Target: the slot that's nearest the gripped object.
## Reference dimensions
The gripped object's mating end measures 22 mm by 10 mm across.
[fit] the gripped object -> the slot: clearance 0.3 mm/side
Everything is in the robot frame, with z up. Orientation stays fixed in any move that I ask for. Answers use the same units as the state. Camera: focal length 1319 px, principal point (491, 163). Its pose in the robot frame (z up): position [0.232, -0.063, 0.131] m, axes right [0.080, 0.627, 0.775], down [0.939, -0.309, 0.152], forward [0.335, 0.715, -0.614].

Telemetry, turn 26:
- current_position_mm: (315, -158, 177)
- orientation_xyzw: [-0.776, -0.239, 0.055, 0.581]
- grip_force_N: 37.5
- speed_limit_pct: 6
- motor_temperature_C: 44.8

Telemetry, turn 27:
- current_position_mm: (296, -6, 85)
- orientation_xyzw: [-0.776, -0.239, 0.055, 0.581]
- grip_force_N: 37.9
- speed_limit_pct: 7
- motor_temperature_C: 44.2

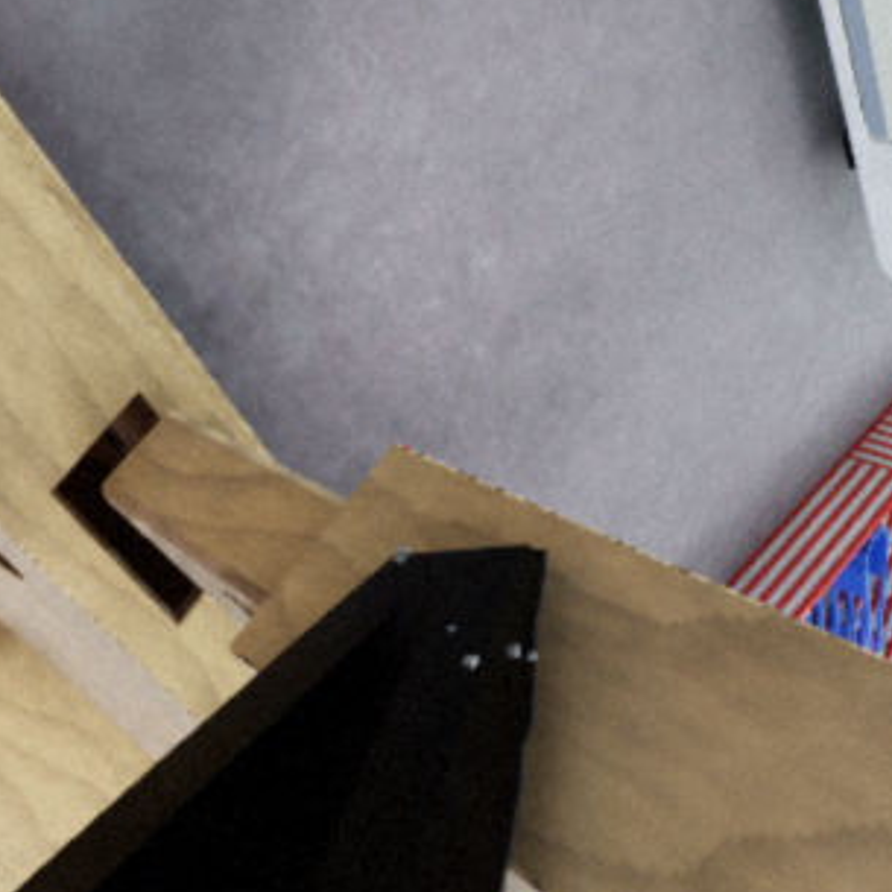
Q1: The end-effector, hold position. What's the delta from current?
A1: (0, 0, 0)

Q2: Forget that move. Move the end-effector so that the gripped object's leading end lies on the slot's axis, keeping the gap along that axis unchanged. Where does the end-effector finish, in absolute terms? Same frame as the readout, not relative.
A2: (297, -7, 85)
